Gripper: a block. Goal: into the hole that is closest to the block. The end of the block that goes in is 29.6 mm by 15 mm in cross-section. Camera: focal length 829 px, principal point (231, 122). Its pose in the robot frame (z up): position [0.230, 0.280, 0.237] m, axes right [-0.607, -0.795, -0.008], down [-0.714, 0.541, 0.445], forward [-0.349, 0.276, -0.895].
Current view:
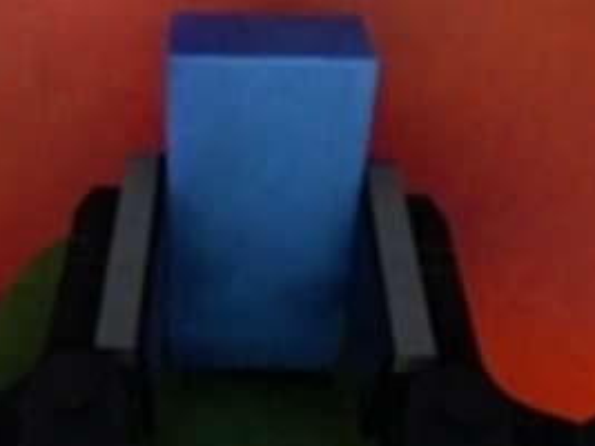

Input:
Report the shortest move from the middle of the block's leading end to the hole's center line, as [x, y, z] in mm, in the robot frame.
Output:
[0.2, 0.2, -2.6]
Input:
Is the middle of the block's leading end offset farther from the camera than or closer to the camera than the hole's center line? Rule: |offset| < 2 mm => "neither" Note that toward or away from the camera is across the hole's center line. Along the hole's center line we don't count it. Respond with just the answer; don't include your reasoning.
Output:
closer
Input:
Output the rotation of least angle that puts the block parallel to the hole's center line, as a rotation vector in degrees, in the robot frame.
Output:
[3, 3, -9]
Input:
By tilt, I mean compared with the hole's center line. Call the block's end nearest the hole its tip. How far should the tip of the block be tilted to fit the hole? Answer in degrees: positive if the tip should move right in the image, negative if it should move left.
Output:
-7.6°
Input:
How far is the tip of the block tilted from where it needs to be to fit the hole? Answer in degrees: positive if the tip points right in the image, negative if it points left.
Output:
+7.6°
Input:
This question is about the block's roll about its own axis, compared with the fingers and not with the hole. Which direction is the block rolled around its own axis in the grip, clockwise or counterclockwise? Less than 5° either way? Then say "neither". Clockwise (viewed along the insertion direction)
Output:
neither
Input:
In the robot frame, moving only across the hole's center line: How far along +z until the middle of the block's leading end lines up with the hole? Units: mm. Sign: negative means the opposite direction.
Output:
-2.6
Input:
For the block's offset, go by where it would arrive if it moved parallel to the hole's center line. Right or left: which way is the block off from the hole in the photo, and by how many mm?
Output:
Right, 0.7 mm
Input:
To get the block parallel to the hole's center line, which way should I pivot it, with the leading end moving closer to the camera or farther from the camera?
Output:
closer
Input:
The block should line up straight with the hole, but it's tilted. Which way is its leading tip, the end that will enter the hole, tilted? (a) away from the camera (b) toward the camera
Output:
a
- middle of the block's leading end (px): (251, 340)
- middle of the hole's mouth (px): (246, 343)
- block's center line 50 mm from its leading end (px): (264, 99)
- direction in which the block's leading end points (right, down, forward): [-0.03, 0.86, 0.51]
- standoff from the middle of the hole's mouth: 3.3 mm
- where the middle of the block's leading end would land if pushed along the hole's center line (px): (248, 353)
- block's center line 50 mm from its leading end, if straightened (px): (311, 92)
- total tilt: 9.7°
